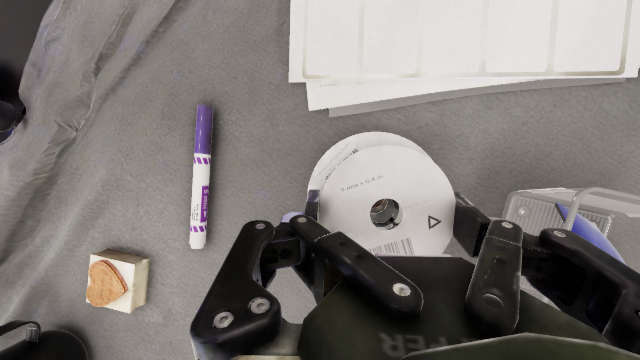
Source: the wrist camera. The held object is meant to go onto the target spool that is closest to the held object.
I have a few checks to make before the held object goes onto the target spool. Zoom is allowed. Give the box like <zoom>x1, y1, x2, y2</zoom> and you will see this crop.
<zoom>220, 50, 530, 360</zoom>
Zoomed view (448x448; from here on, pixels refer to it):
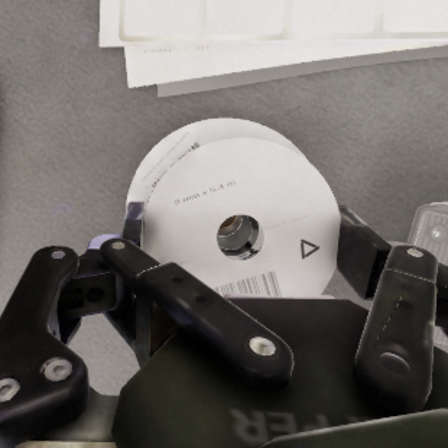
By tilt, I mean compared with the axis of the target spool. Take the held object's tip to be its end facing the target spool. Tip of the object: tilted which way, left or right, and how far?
5° to the left
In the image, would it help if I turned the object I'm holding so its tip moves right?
Yes
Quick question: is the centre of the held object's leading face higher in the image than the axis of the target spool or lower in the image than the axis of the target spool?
Lower
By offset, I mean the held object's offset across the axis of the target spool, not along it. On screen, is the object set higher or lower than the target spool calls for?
lower
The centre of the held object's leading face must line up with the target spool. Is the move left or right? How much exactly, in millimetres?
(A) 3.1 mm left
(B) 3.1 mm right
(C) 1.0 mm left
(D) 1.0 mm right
A
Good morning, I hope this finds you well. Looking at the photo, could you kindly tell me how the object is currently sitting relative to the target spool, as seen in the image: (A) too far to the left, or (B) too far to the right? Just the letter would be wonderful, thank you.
B
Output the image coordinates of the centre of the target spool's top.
(222, 216)
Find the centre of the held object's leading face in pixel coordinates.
(230, 229)
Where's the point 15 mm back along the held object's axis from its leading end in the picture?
(237, 236)
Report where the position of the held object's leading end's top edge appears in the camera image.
(232, 140)
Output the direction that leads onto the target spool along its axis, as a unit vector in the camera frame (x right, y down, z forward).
[0.13, -0.06, 0.99]
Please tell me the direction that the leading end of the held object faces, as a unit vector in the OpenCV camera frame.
[0.04, -0.10, 0.99]
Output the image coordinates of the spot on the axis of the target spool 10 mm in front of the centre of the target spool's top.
(223, 219)
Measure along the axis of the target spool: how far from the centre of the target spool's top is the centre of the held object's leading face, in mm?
Can't tell exactly when looking along the axis: about 0 to 18 mm. A look from the side would help.
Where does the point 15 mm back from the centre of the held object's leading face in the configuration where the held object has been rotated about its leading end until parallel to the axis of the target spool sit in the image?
(234, 235)
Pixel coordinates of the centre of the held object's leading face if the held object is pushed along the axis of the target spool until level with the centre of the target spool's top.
(228, 224)
